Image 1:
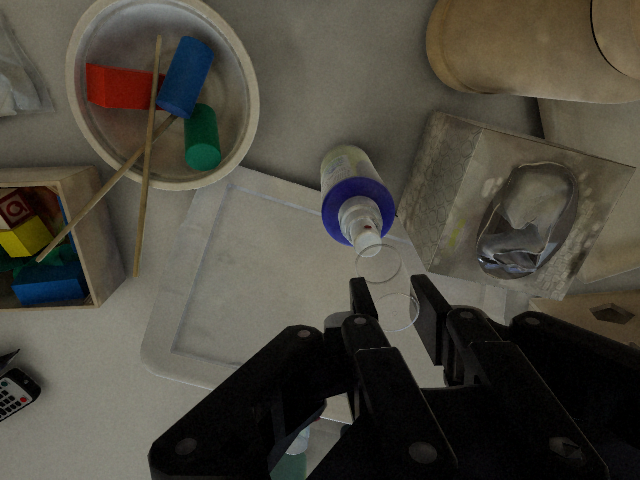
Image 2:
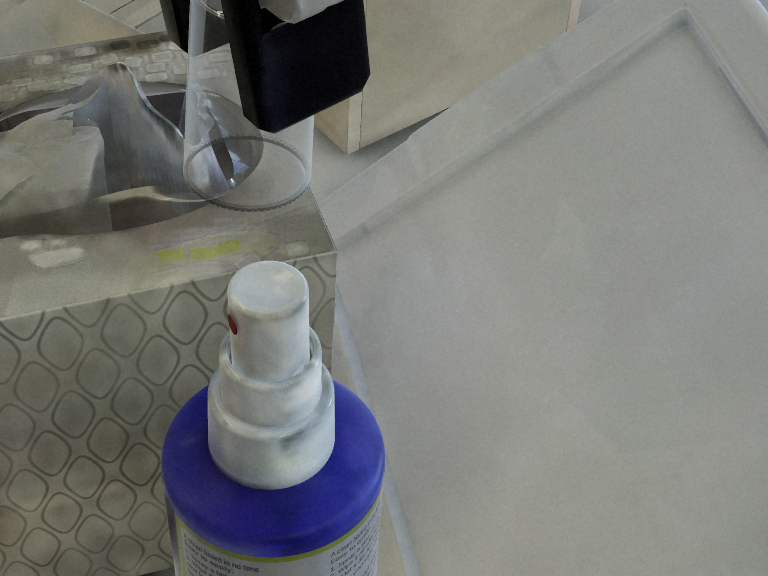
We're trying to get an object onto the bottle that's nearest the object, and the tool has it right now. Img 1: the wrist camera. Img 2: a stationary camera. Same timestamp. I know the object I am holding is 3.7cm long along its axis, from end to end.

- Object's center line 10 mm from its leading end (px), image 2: x=249, y=127
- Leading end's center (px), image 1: x=378, y=264
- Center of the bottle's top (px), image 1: x=367, y=244
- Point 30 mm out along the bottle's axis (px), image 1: x=375, y=269
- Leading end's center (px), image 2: x=247, y=173
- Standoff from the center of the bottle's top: 29.6 mm
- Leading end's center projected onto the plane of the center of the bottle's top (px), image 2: x=252, y=286

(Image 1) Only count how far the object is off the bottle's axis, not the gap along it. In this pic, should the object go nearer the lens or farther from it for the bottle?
Farther

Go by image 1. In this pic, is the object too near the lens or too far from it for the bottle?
Too near
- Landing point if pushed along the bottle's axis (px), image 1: x=370, y=240
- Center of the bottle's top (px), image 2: x=267, y=286

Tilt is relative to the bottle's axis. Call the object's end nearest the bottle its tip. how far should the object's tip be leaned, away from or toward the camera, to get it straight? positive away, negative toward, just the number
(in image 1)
+6°

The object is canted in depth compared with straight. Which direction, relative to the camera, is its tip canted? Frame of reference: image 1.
Toward the camera

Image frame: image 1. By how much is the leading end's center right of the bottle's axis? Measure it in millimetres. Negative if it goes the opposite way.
2.2

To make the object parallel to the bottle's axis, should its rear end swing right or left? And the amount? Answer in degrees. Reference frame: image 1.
0 degrees
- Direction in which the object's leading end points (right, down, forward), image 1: [-0.04, -0.48, 0.88]
